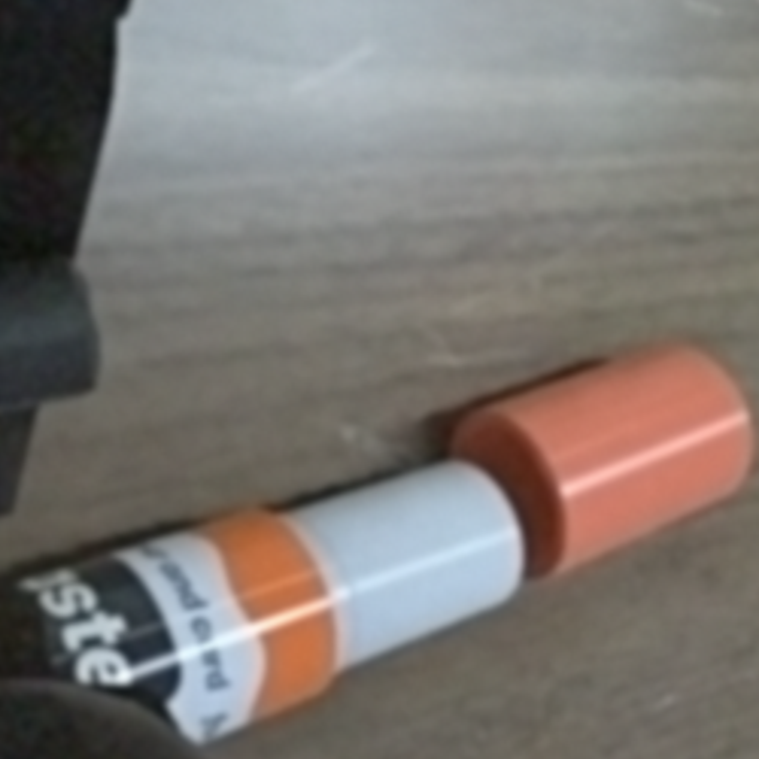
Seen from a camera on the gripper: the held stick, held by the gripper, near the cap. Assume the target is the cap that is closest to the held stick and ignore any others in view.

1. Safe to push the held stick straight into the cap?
Not yet. Tilt the held stick's rear end 2 deg down in the image and 7 deg away from the camera, pivoting on its leading end. Move the held stick 0.28 cm up in the image and 0.25 cm toward the camera. Then guide it straight in.
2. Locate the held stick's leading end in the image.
x=469, y=533
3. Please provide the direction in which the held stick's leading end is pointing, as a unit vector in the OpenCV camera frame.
[0.83, -0.23, 0.51]
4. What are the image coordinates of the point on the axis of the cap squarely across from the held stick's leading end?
x=469, y=510
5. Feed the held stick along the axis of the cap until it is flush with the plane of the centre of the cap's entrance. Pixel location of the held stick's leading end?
x=503, y=519
